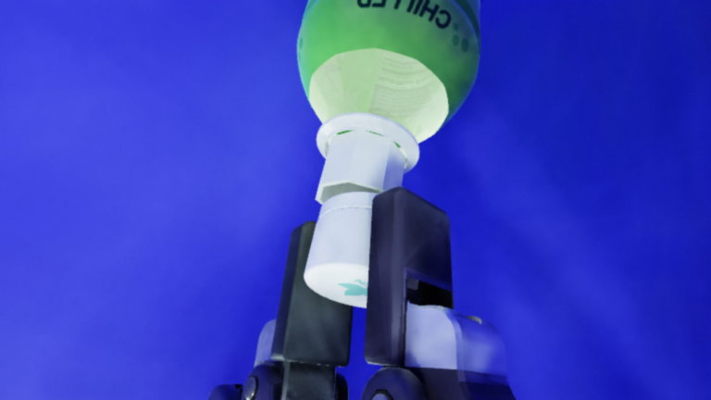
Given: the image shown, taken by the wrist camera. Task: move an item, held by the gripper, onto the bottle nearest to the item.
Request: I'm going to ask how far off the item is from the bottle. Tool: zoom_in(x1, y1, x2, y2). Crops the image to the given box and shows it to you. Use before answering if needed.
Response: zoom_in(290, 100, 520, 330)
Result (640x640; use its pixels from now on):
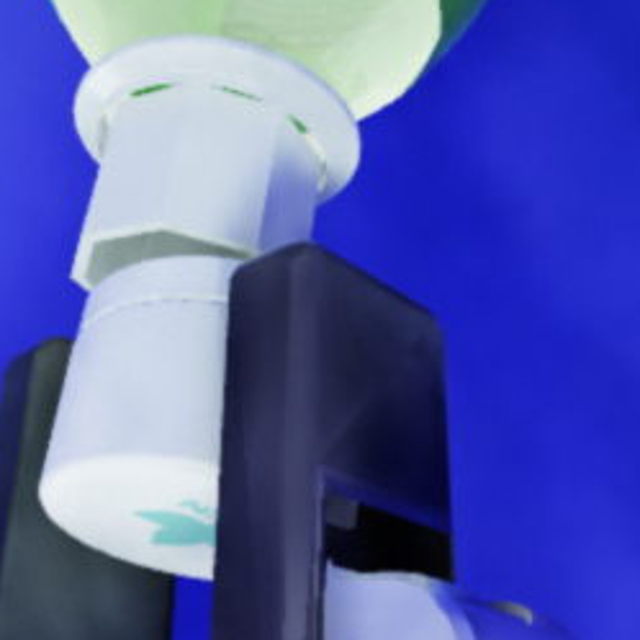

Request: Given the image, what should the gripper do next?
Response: Swing the item's rear end 4.9 degrees to the far side, pivoting on its leading end. Move the item 5.6 mm left and 1.3 mm to the near side. Then guide it straight on.
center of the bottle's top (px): (182, 285)
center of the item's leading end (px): (227, 337)
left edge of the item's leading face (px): (85, 310)
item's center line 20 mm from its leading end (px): (197, 524)
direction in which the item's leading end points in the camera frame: [0.17, -0.82, 0.54]
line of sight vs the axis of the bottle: 62.5 degrees
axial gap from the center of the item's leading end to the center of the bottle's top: 4.1 mm
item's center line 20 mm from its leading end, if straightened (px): (192, 529)
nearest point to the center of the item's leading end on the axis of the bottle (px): (175, 321)
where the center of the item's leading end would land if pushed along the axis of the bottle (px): (234, 302)
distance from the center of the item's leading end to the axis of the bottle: 5.8 mm
